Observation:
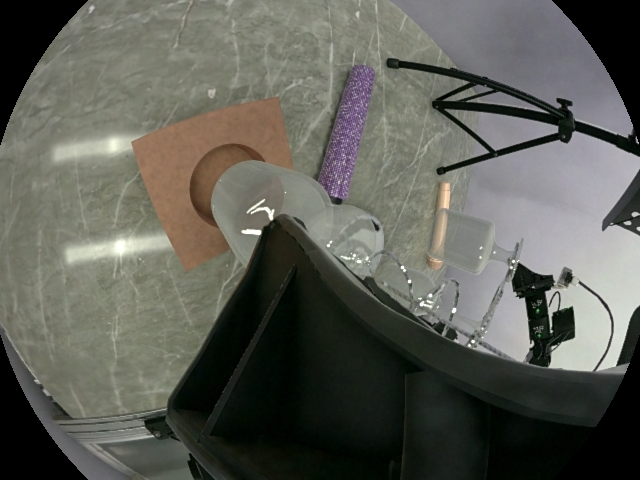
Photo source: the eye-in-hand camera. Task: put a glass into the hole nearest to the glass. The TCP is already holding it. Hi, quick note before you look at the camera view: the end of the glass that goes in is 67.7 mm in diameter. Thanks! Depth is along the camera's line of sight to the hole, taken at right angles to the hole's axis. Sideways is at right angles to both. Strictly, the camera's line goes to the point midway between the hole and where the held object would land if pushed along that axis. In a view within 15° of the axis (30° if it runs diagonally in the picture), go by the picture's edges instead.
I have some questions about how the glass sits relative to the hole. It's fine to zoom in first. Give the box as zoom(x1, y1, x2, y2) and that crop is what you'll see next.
zoom(120, 70, 330, 280)
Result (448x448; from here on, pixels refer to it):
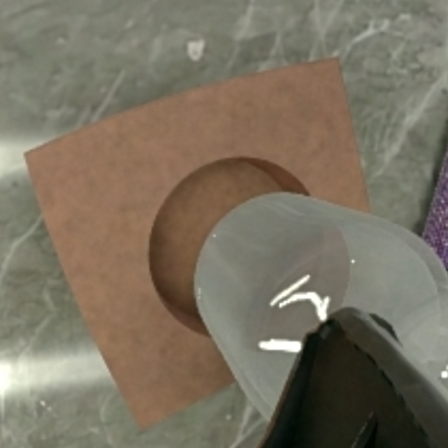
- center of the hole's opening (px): (240, 250)
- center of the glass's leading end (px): (278, 278)
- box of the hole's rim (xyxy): [148, 156, 323, 339]
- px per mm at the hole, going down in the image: 2.6
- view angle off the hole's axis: 18 degrees
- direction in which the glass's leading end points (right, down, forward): [-0.57, -0.39, 0.72]
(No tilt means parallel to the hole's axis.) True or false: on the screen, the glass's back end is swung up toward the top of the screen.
False
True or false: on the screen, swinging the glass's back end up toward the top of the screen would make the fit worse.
False
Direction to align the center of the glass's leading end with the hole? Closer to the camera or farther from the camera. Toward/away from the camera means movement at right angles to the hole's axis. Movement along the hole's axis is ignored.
closer
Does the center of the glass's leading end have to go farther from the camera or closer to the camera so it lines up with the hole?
closer
